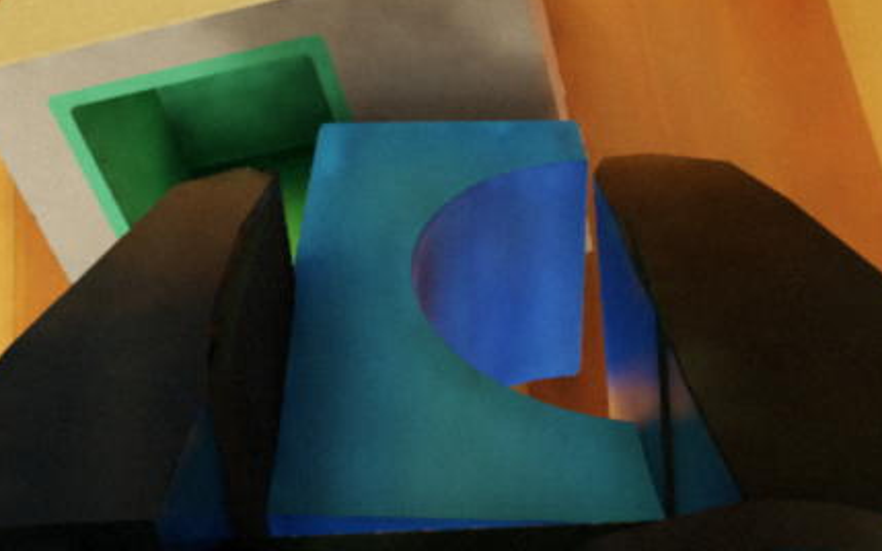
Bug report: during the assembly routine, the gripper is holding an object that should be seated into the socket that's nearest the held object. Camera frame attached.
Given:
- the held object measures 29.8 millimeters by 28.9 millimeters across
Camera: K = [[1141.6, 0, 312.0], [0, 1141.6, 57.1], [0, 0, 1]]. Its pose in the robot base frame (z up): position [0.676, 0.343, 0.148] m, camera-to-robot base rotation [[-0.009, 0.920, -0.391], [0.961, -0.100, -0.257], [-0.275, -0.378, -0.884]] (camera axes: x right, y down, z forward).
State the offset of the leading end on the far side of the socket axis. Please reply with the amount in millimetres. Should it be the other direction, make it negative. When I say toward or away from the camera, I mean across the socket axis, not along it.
0.4

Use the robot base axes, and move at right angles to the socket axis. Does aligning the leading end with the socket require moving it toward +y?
No

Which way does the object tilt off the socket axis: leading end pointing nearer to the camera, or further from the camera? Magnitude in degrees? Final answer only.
Further, 8 deg

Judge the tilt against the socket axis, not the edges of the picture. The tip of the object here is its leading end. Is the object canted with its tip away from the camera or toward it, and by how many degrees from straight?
Tip away from the camera, 8°

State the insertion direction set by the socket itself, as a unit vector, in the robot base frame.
[-0.82, -0.09, -0.57]

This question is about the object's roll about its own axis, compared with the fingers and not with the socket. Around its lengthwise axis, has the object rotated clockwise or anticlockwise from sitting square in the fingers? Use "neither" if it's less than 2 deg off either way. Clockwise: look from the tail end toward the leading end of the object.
Clockwise

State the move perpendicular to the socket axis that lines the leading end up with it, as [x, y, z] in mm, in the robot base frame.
[-2.8, -26.1, 8.0]

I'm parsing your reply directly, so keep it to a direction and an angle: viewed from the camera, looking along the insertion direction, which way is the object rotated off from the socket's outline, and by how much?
clockwise 14°

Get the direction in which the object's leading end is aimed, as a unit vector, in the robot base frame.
[-0.72, -0.10, -0.68]

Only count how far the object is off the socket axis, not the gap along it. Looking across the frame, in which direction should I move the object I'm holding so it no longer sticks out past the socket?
To the left.

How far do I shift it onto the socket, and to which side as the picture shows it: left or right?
27.4 mm to the left
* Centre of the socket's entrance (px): x=228, y=178
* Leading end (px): x=449, y=226
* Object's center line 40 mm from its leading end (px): x=456, y=467
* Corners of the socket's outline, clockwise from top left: x=67, y=108, x=309, y=51, x=381, y=245, x=158, y=287
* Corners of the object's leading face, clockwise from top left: x=319, y=119, x=579, y=116, x=572, y=326, x=332, y=324
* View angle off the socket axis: 39 deg
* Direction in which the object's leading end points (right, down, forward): [0.09, -0.40, 0.91]
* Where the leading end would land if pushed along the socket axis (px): x=448, y=203
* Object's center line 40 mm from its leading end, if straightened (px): x=458, y=513
